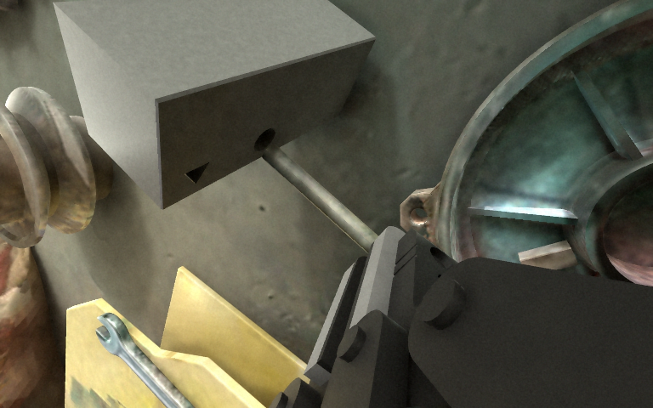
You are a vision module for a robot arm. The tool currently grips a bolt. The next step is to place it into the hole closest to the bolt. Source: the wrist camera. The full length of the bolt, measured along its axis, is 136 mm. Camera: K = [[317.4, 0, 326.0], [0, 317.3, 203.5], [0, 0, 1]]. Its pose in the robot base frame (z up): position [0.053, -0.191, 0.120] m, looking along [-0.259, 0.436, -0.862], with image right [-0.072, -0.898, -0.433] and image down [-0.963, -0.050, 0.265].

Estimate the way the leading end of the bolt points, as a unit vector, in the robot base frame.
[0.65, 0.76, 0.02]

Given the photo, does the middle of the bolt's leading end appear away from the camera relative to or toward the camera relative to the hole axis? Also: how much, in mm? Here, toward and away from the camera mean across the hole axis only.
4.6 mm away

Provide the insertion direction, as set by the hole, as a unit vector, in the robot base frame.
[0.65, 0.76, 0.00]

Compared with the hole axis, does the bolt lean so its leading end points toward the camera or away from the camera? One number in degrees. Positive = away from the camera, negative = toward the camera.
-1

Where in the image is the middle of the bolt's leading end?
[268, 151]

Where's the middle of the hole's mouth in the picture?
[264, 140]

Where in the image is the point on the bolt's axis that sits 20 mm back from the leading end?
[317, 194]

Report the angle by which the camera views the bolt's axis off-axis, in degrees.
68

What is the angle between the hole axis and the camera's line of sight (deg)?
65

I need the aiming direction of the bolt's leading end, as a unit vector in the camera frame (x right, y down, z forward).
[-0.74, -0.66, 0.14]

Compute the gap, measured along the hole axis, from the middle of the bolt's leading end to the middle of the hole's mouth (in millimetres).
1.3

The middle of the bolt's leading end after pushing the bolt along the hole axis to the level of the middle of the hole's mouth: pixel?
[265, 148]

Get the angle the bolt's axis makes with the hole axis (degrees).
1
